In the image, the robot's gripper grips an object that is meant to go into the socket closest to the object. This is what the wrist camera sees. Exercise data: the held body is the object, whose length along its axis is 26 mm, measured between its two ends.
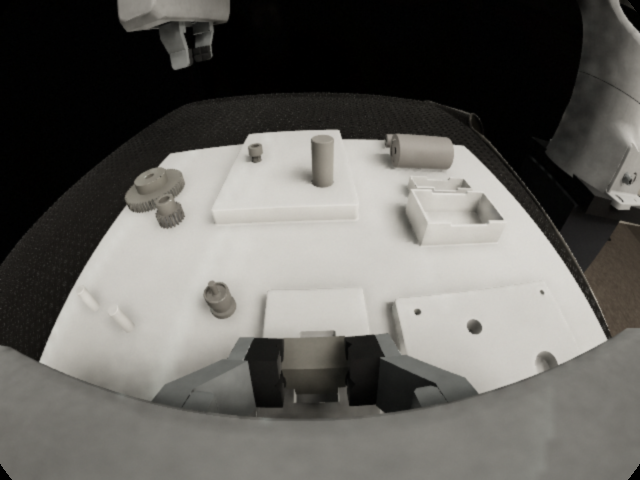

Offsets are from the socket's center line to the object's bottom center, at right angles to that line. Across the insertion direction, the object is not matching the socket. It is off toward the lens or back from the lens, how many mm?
Back from the lens, 1.5 mm.
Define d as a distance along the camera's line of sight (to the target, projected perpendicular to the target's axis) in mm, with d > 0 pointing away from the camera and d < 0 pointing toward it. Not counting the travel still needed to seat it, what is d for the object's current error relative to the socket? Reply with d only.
1.5
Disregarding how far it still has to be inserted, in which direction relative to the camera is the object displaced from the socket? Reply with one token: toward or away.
away
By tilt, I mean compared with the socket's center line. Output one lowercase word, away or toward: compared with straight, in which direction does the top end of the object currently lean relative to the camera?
away
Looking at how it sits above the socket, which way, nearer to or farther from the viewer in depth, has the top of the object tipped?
Away from the viewer
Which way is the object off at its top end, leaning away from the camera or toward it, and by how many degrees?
Away from the camera, 9°
